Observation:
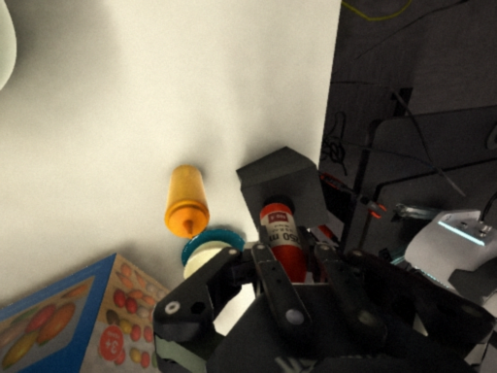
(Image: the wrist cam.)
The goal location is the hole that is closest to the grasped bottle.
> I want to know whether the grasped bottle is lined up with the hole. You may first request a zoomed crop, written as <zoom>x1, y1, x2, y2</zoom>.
<zoom>220, 170, 340, 290</zoom>
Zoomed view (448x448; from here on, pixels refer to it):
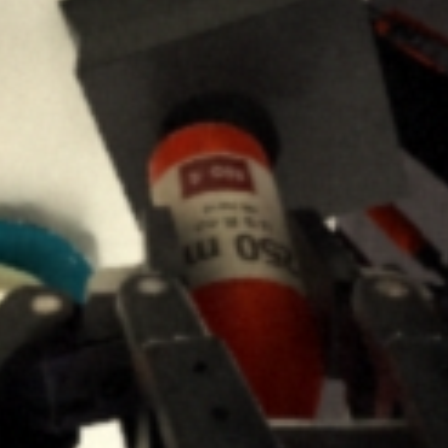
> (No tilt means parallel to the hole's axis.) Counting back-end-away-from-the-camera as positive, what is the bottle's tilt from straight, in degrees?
12 degrees
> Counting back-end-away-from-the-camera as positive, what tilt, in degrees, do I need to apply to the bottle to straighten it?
-12 degrees
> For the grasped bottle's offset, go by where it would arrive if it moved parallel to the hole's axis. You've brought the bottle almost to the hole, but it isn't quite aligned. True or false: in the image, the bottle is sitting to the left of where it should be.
True
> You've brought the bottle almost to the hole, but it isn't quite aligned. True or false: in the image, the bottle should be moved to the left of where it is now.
False
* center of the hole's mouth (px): [217, 147]
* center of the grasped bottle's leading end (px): [205, 163]
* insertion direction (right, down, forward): [0.03, -0.38, 0.93]
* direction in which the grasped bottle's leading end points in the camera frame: [-0.02, -0.55, 0.84]
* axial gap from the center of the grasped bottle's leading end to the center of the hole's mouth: 8 mm
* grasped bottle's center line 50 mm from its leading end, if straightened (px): [228, 282]
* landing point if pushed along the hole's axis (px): [202, 148]
